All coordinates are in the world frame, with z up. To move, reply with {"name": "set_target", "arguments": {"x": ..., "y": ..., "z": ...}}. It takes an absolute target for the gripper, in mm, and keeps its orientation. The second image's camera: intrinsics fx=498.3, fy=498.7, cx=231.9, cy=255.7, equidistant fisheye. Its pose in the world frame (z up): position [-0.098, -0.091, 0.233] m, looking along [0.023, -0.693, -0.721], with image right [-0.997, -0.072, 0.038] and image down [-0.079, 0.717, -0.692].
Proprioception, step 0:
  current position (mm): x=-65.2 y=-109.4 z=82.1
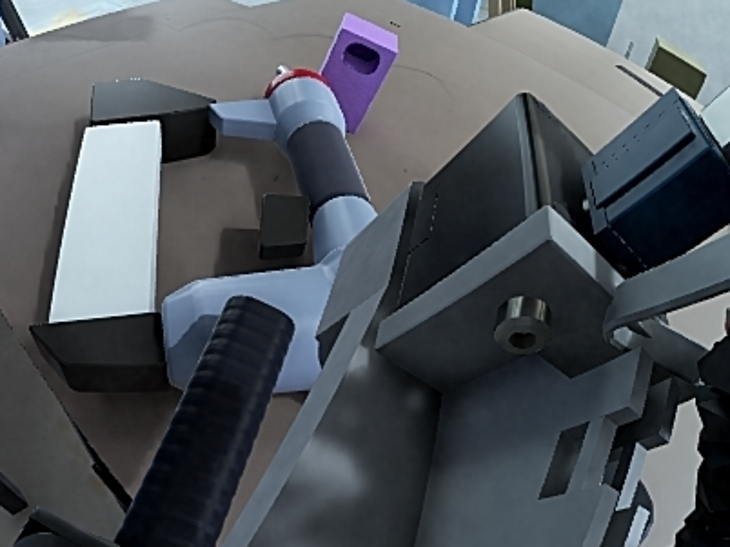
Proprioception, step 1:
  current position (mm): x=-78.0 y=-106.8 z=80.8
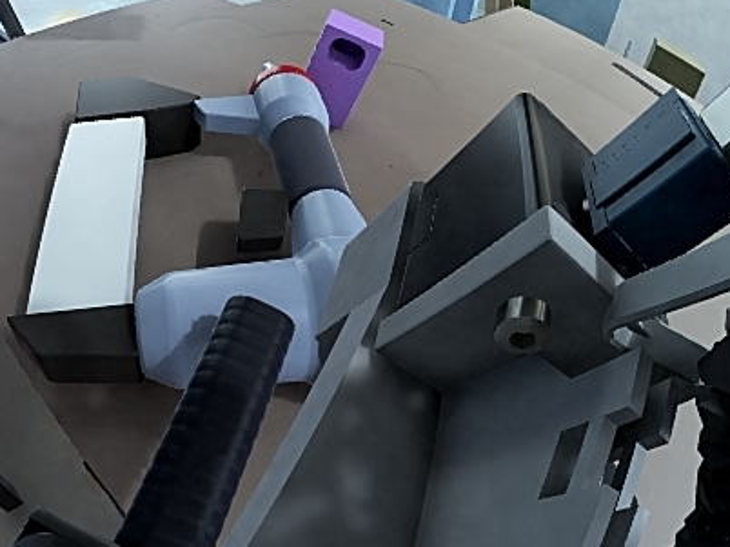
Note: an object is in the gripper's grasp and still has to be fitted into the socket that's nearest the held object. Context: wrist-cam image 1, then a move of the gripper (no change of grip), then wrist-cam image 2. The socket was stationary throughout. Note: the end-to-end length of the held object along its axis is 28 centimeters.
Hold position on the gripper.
{"name": "set_target", "arguments": {"x": -78.0, "y": -106.8, "z": 80.8}}
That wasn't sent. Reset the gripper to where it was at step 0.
{"name": "set_target", "arguments": {"x": -65.2, "y": -109.4, "z": 82.1}}
